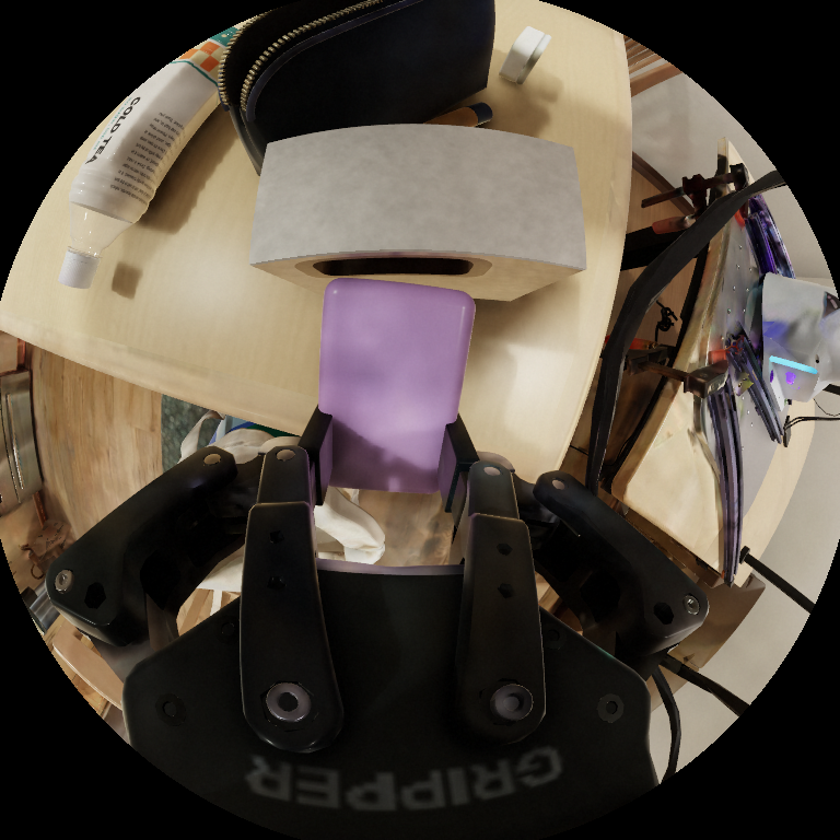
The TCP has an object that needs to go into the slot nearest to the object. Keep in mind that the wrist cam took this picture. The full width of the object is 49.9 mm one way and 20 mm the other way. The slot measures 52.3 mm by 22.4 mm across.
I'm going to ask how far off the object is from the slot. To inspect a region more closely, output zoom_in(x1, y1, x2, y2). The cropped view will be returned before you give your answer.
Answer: zoom_in(210, 210, 550, 550)
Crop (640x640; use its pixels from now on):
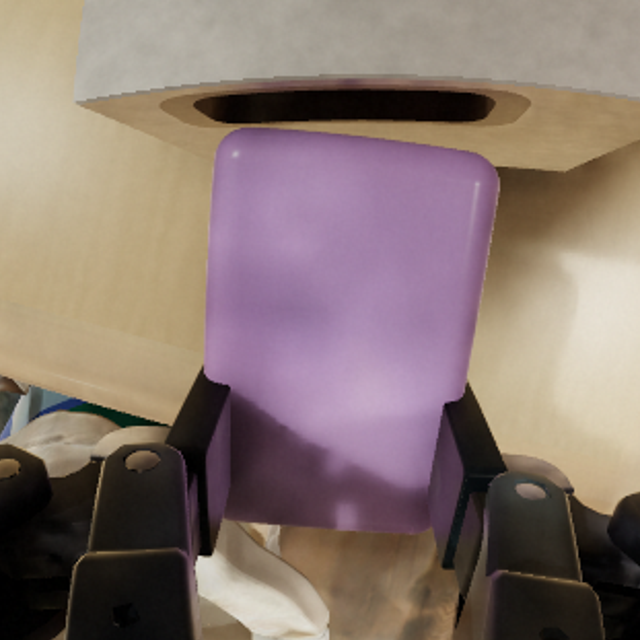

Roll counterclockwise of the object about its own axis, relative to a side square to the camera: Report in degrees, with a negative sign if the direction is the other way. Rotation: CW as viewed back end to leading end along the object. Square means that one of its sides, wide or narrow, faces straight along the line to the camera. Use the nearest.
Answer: -1.4

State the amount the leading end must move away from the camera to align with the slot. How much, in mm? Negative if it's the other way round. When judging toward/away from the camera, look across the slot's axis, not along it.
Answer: 0.0

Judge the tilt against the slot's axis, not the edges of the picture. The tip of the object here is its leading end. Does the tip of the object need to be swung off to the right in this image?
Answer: No.

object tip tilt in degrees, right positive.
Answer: 5.7

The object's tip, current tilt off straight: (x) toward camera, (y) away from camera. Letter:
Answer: x

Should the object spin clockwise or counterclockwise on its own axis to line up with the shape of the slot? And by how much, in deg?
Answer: Counterclockwise, 5.7 degrees

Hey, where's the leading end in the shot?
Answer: (361, 137)

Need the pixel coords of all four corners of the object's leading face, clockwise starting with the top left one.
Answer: (225, 124), (497, 154), (476, 156), (241, 129)

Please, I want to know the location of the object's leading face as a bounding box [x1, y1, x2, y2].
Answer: [225, 124, 497, 156]

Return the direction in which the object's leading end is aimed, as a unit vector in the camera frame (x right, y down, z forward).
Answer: [0.13, -0.92, -0.38]

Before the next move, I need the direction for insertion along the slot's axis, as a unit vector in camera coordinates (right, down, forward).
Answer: [0.02, -0.97, -0.25]

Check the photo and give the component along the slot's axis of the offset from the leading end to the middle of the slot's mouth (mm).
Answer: 5.8 mm

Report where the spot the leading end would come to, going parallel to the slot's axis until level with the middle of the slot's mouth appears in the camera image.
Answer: (362, 106)

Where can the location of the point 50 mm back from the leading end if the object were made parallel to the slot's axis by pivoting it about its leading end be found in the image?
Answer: (358, 410)

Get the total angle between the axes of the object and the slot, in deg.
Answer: 10.1 degrees
